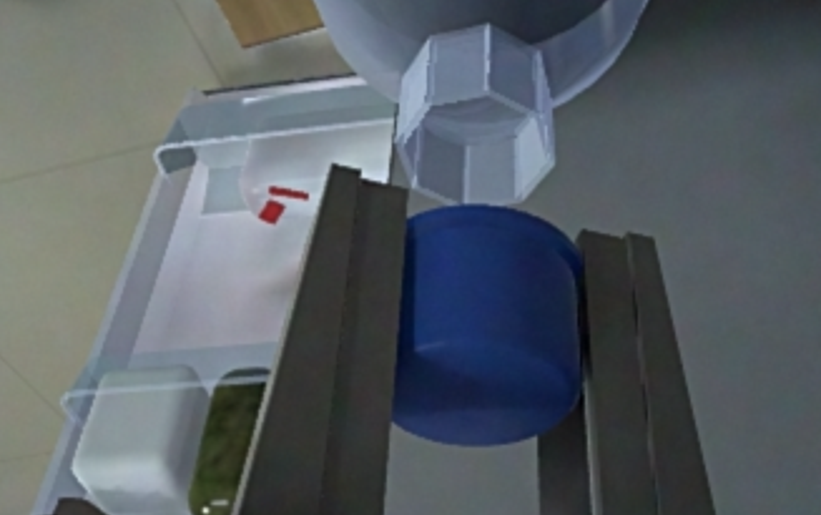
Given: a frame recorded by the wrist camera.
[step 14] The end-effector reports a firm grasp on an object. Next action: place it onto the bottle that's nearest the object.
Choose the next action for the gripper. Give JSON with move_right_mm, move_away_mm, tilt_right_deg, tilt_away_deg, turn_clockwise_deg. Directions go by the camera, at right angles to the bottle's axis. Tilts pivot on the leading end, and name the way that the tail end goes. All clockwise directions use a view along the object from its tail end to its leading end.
{"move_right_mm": -0.3, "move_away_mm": -3.9, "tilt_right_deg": 0, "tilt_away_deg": -6, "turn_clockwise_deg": 0}
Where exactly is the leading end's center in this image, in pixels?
(475, 274)
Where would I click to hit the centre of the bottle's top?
(475, 154)
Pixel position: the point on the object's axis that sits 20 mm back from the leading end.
(473, 384)
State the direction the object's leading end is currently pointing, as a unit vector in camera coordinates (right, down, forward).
[0.04, -0.78, 0.63]
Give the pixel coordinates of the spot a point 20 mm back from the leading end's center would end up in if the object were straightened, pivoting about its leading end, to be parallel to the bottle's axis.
(473, 377)
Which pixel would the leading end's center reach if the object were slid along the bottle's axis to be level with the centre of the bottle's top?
(477, 171)
